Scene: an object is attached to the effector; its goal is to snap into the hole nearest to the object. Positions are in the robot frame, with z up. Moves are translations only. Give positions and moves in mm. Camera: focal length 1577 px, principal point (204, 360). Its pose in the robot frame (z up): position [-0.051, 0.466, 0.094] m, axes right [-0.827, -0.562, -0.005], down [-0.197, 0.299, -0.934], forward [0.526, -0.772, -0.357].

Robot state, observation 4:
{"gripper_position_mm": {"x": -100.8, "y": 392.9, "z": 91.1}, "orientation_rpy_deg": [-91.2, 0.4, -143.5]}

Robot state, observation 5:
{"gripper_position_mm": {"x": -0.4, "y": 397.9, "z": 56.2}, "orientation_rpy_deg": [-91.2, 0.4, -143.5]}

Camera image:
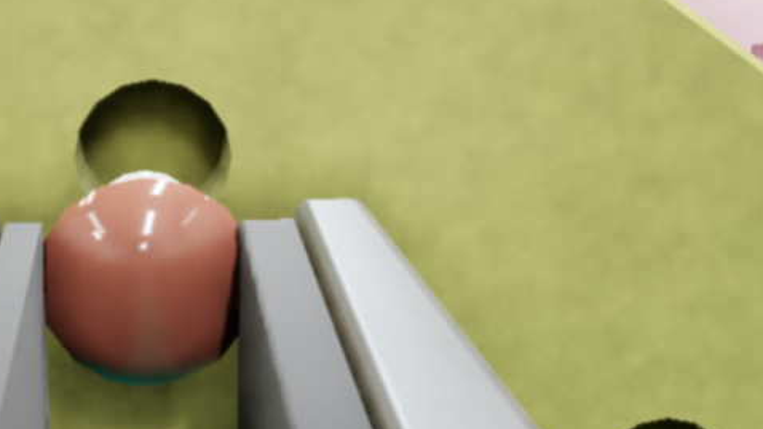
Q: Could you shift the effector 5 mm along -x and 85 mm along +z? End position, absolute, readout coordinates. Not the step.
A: {"x": -5.4, "y": 397.9, "z": 141.2}
